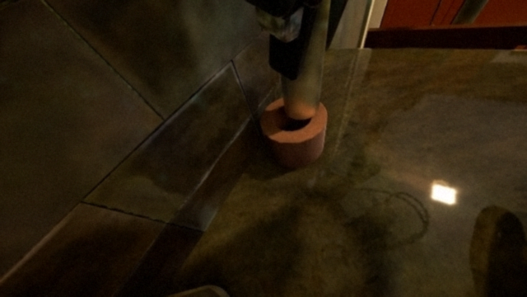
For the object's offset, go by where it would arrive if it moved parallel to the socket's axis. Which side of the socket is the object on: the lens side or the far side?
the far side
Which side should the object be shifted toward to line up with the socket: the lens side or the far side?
the lens side
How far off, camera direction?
7.1 mm too far from the camera.
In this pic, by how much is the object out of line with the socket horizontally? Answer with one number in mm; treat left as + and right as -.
-8.8 mm
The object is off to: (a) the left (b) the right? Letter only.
b
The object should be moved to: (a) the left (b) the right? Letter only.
a
